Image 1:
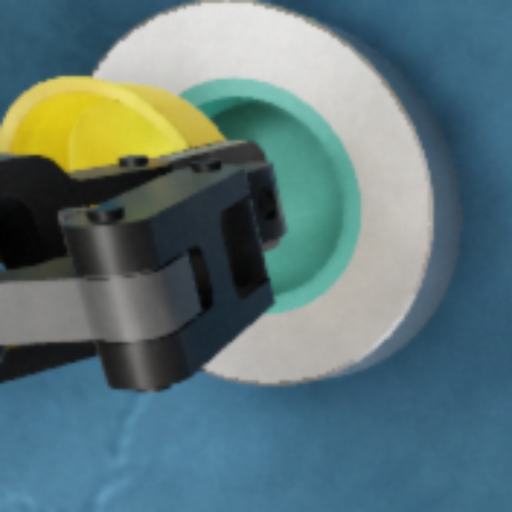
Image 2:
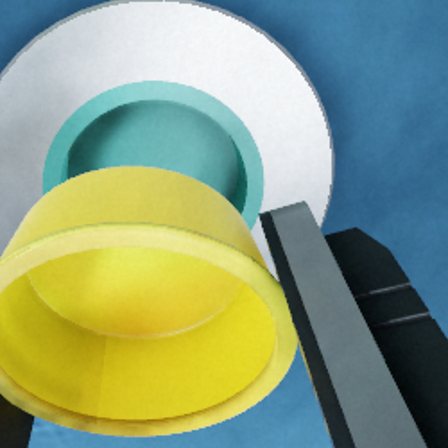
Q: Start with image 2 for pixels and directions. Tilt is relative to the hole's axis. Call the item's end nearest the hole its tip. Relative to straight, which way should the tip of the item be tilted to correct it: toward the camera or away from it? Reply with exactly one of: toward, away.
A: away
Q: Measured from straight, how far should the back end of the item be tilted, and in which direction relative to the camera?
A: 13°, toward the camera
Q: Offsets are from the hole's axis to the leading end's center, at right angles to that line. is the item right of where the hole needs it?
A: no
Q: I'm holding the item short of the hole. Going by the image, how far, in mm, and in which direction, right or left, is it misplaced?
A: 4.1 mm, left
